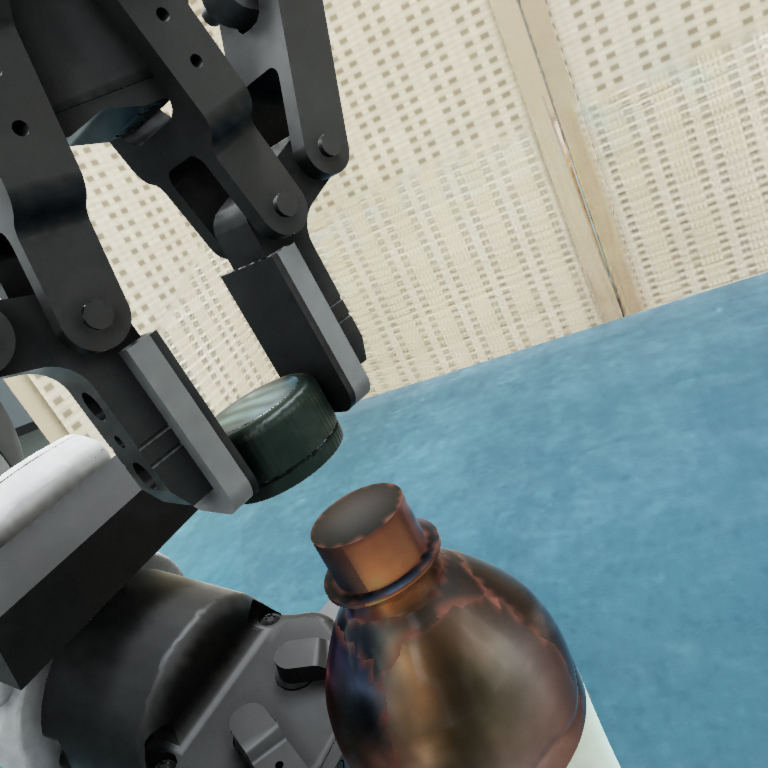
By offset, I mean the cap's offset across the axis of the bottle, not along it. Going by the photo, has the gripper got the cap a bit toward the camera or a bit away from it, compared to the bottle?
A bit toward the camera, 9.1 mm.

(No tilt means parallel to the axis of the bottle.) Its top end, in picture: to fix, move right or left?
right

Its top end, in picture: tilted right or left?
left

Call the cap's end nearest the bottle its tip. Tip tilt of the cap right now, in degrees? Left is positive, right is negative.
-2.1°

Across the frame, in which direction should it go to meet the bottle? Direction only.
right
